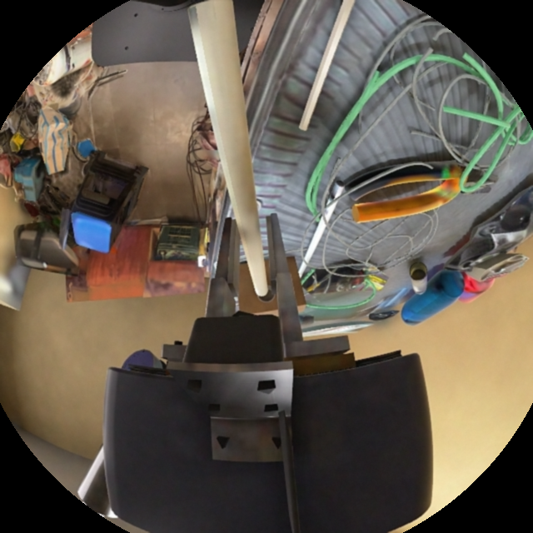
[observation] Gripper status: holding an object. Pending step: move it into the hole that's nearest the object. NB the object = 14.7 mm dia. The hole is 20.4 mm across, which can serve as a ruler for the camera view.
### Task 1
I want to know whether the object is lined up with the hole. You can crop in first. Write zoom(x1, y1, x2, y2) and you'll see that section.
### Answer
zoom(200, 230, 300, 330)
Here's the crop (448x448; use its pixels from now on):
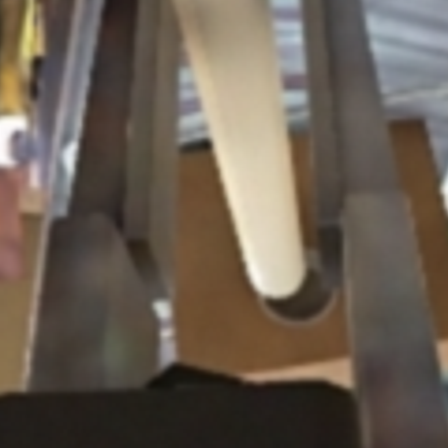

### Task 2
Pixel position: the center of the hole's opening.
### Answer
[297, 285]

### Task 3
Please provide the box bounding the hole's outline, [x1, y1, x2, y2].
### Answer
[260, 251, 334, 321]

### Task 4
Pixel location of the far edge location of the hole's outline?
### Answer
[291, 250]

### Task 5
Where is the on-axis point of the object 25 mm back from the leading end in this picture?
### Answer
[270, 237]

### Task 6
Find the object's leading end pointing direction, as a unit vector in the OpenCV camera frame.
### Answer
[0.05, 0.45, 0.89]

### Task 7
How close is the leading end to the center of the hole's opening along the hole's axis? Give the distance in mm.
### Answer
Hard to tell from this far: roughly 0 to 6 mm. A closer look would help.

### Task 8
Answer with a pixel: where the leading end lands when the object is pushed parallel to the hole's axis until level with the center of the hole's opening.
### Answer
[278, 275]

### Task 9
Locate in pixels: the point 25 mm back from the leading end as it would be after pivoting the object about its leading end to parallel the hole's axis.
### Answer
[270, 237]

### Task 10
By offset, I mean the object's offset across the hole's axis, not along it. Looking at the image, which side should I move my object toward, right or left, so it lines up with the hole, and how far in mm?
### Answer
Right, 4.8 mm

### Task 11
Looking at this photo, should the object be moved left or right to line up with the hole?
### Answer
It should be moved right.

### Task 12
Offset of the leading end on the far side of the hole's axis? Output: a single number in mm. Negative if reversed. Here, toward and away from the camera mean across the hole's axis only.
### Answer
3.9

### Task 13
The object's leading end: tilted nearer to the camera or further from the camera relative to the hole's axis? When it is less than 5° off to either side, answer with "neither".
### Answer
neither
